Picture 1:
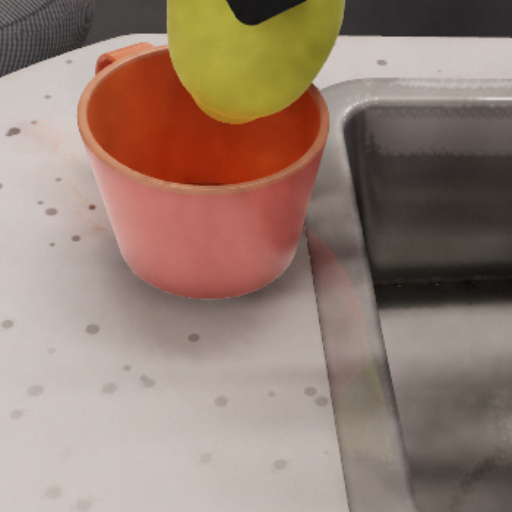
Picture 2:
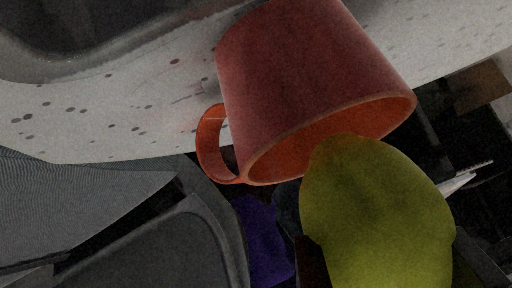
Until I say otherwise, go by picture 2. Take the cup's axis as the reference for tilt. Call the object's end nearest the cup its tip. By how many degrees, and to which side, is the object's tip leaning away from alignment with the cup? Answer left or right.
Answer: 2 degrees, left
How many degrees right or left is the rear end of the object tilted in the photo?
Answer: 2° right.
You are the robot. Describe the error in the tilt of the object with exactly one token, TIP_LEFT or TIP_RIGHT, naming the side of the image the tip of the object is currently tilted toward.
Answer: TIP_LEFT
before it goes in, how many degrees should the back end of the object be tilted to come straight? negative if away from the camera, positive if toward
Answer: -12°
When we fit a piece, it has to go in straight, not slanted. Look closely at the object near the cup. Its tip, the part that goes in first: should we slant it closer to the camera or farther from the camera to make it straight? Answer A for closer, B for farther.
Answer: A
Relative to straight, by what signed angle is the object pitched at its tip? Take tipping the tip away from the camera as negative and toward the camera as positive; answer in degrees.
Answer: -12°
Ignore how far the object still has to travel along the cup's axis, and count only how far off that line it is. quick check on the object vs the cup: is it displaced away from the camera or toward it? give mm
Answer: toward the camera, 4 mm
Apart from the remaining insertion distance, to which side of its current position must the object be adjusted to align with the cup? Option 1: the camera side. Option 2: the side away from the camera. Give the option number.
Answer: 2
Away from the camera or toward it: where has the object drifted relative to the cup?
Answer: Toward it
